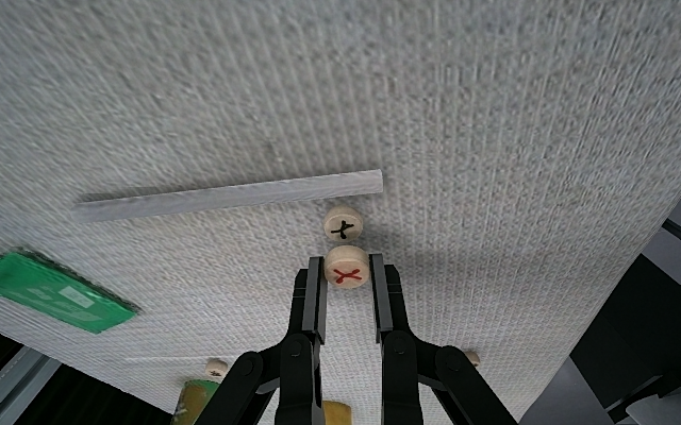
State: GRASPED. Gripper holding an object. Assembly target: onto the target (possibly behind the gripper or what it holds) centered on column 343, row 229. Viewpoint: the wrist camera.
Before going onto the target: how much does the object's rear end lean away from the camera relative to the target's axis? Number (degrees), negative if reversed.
-1
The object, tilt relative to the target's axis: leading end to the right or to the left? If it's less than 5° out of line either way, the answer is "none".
none
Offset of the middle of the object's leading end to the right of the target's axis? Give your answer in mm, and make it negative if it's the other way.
2
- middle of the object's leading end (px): (347, 259)
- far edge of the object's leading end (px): (347, 273)
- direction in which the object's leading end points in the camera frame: [0.02, -0.61, 0.79]
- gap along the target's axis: 24 mm
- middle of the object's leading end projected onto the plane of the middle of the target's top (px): (346, 230)
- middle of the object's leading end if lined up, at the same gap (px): (343, 259)
